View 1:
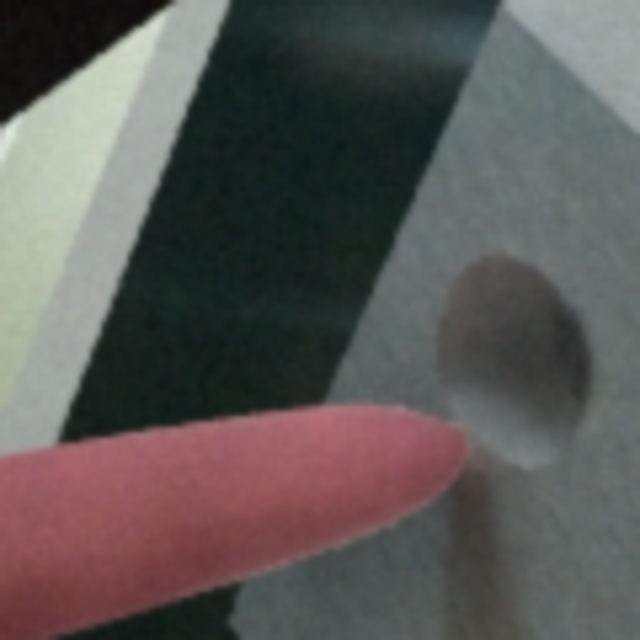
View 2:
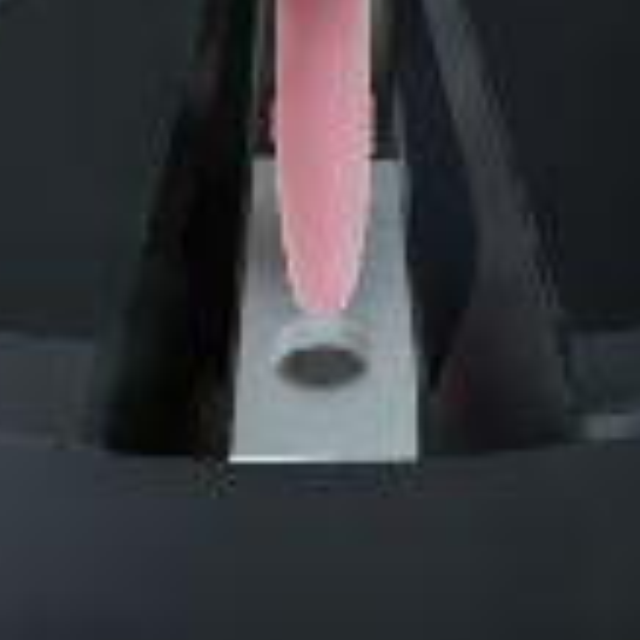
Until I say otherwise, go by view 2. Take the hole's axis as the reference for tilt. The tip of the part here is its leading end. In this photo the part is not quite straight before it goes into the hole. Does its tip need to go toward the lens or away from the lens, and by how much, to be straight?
Away from the lens, 3°
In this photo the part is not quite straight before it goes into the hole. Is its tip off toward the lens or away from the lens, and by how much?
Toward the lens, 3°
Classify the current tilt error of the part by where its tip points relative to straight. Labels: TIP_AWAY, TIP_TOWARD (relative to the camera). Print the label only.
TIP_TOWARD
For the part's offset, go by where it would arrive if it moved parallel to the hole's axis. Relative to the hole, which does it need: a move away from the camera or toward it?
toward
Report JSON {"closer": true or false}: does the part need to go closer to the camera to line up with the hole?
{"closer": true}
